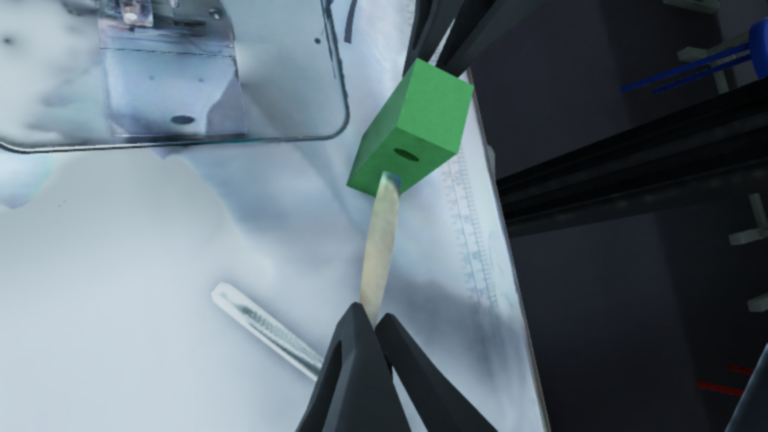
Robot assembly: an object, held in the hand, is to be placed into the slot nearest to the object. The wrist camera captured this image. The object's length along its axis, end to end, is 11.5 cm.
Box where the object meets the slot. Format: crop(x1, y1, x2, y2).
crop(320, 110, 460, 250)
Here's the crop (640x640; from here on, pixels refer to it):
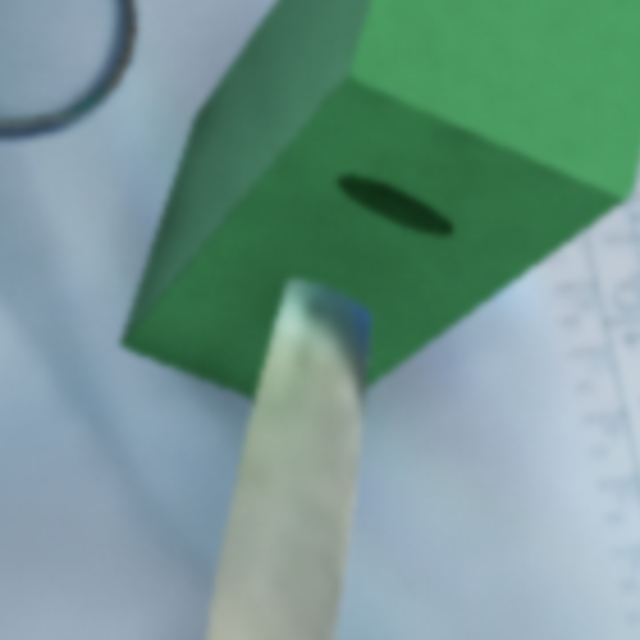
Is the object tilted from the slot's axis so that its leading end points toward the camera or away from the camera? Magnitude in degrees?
12 degrees away
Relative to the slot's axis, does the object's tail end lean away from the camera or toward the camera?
toward
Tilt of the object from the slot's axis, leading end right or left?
left
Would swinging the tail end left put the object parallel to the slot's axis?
yes
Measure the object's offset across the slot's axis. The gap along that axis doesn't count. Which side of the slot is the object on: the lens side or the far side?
the far side
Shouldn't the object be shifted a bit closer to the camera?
Yes
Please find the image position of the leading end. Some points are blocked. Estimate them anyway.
(330, 301)
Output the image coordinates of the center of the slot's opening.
(395, 206)
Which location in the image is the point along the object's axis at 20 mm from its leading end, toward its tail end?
(300, 467)
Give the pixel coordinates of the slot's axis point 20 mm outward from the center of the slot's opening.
(345, 382)
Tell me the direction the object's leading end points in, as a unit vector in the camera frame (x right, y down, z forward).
[0.15, -0.85, 0.50]
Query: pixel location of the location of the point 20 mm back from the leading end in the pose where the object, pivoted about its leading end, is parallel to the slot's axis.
(277, 480)
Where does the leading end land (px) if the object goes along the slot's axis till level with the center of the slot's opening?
(355, 215)
